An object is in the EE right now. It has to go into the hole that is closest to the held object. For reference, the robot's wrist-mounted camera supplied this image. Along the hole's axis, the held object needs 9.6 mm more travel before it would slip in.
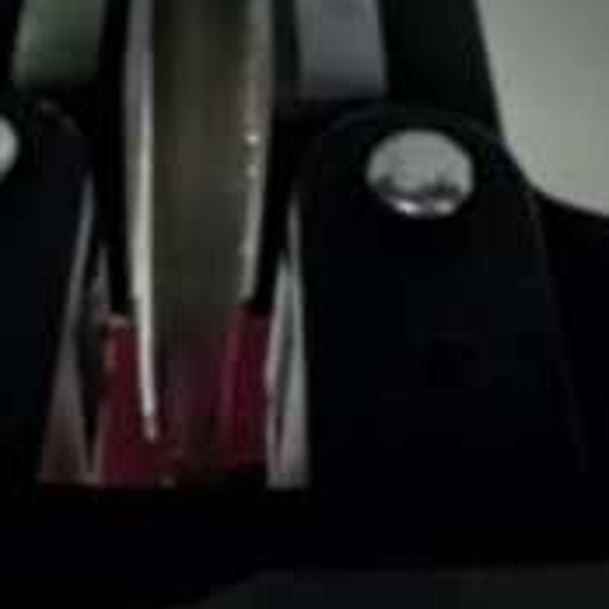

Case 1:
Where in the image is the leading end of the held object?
[184, 451]
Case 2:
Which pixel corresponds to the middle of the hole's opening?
[221, 492]
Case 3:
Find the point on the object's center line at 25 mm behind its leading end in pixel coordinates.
[189, 354]
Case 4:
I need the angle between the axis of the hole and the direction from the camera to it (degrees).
22
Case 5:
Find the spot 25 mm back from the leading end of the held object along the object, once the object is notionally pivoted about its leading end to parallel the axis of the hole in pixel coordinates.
[160, 369]
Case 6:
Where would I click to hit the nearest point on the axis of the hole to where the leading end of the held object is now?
[215, 466]
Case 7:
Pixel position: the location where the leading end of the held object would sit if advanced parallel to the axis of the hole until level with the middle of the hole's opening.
[192, 477]
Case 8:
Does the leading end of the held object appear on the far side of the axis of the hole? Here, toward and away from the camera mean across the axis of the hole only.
yes
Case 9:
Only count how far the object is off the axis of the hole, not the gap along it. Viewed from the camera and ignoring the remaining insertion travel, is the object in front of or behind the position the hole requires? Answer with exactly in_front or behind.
behind
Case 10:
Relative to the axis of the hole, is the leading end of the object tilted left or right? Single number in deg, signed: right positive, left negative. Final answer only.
-9
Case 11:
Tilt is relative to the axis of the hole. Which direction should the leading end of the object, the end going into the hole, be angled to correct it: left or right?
right
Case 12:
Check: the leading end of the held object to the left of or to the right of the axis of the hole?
left
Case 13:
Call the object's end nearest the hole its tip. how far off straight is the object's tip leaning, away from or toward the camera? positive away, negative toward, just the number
-3°
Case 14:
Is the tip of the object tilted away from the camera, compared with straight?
No
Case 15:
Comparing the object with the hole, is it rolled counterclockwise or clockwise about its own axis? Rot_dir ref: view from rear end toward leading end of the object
counterclockwise
